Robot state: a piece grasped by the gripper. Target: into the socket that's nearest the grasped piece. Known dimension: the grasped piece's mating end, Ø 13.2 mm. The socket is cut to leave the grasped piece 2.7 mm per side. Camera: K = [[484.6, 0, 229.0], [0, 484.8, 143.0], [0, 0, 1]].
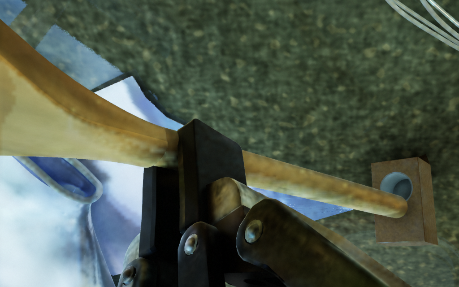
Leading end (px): (397, 206)
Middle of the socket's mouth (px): (396, 188)
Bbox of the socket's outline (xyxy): [381, 172, 411, 203]
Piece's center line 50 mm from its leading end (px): (358, 196)
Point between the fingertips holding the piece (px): (192, 150)
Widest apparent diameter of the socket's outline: 31 px
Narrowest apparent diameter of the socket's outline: 30 px
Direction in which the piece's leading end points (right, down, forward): [0.64, 0.21, 0.74]
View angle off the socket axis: 22°
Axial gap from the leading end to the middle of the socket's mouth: 11.2 mm
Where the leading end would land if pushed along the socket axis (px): (403, 209)
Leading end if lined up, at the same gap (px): (389, 185)
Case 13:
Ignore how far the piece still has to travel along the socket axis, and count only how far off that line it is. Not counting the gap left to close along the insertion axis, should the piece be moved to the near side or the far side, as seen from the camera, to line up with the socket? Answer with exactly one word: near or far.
far
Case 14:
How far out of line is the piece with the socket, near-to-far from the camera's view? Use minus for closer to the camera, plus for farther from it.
-9.4 mm
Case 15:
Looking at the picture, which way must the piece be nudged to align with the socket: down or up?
Up
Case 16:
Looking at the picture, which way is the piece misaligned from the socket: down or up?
Down
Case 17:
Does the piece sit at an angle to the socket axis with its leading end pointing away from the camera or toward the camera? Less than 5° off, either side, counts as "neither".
neither
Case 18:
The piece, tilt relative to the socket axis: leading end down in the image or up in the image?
Up
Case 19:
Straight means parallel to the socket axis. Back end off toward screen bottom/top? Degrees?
Toward screen bottom, 2°
